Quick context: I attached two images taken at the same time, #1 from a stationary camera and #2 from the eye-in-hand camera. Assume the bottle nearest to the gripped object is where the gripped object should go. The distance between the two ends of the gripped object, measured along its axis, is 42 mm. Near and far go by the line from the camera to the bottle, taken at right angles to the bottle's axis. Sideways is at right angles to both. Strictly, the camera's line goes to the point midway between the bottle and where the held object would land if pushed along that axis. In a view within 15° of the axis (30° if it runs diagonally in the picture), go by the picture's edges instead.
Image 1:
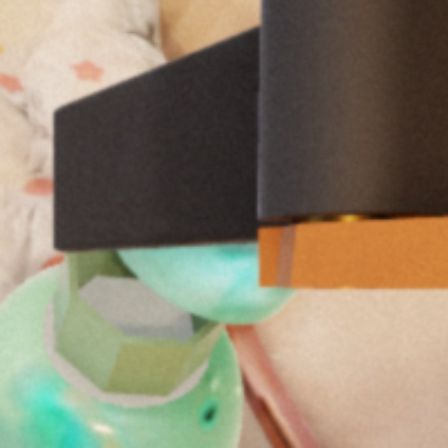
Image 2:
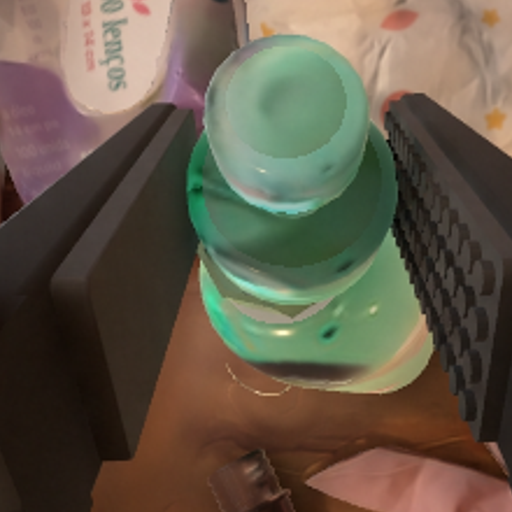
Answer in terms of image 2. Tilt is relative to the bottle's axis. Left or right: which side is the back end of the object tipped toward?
Right
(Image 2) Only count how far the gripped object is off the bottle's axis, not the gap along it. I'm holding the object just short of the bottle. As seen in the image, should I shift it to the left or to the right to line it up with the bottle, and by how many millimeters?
To the left, 7.6 mm
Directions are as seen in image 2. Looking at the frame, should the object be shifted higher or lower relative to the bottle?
Lower
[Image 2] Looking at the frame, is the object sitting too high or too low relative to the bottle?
Too high
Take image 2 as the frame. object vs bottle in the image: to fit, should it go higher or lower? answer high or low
low
